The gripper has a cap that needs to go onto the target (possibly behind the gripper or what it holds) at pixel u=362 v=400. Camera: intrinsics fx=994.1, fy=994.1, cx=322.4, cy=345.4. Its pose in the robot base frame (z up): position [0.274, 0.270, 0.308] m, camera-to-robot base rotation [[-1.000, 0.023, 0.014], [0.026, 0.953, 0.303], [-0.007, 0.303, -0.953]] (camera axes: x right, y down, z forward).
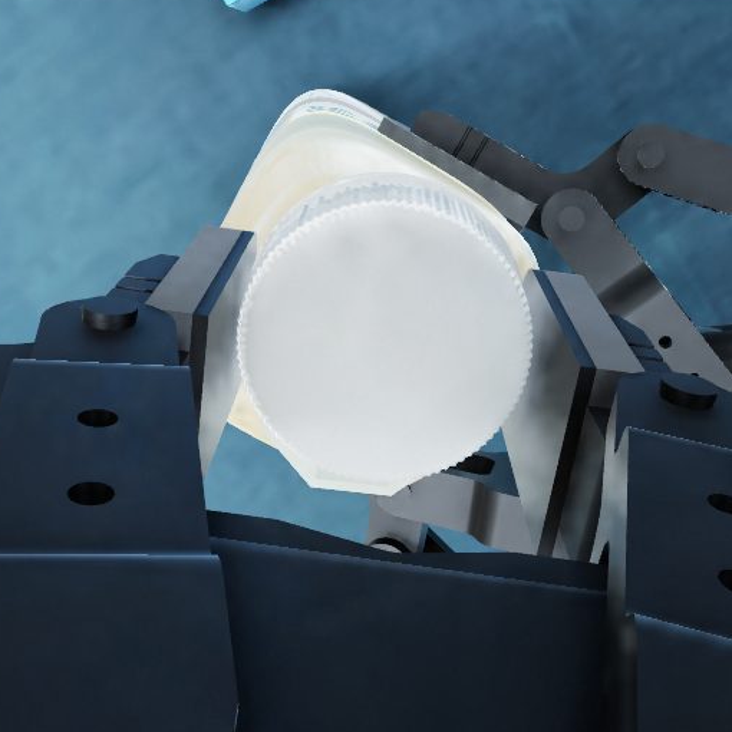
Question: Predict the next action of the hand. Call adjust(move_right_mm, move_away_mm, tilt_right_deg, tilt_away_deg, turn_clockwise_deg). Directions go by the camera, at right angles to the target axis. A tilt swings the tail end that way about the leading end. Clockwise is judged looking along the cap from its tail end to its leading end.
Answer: adjust(-4.6, 14.6, 3, 0, 0)
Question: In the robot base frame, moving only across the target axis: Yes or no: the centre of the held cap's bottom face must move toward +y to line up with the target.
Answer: Yes
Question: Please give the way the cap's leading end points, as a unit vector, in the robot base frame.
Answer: [-0.06, 0.00, -1.00]
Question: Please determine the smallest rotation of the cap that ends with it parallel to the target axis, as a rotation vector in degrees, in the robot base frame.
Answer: [0, -3, 0]
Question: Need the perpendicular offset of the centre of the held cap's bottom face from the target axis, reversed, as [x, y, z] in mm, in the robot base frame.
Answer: [2.9, 15.0, 0.0]
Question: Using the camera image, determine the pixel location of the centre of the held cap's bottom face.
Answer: [383, 309]
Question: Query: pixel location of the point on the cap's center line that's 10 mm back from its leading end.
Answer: [383, 330]
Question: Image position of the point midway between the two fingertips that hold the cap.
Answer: [381, 335]
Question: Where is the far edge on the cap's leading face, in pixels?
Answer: [399, 435]
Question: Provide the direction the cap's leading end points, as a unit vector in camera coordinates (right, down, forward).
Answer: [0.06, -0.30, 0.95]
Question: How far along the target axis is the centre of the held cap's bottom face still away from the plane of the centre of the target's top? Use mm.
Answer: 4.9 mm
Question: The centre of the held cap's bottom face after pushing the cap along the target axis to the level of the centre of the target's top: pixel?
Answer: [381, 299]
